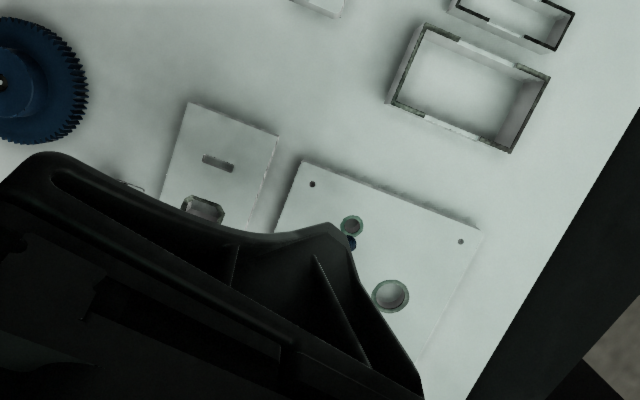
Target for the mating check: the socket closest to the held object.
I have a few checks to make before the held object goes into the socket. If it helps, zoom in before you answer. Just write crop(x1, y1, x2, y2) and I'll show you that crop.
crop(300, 180, 400, 280)
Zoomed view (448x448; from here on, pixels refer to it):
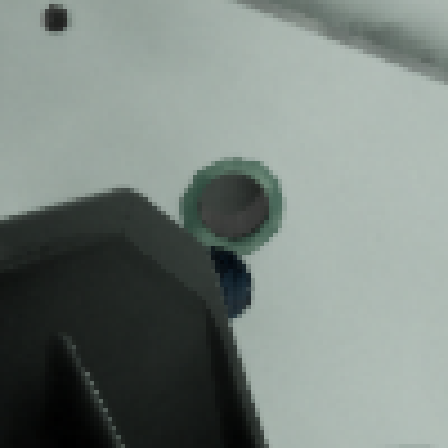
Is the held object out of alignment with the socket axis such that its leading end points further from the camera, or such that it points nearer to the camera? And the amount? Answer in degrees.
Hard to tell from this view: somewhere between 4° further and 53° further. A closer look or another angle would help.
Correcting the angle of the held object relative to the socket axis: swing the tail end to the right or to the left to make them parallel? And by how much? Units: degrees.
Unclear from this view: probably between 7° right and 57° right. A closer look or another angle would help.
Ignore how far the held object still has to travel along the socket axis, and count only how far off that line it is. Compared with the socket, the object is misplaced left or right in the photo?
Left
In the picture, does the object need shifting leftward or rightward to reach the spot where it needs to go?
It needs shifting rightward.
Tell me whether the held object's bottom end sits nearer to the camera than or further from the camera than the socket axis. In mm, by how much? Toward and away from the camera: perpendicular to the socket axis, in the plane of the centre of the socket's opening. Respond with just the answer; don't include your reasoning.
Nearer, 2.9 mm
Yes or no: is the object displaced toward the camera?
Yes
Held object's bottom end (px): [218, 284]
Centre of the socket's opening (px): [233, 206]
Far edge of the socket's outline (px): [240, 239]
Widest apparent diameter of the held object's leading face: 77 px
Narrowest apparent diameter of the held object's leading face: 68 px
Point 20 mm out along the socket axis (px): [247, 262]
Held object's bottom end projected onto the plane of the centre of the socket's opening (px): [200, 190]
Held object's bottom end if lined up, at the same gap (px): [257, 303]
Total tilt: 32°
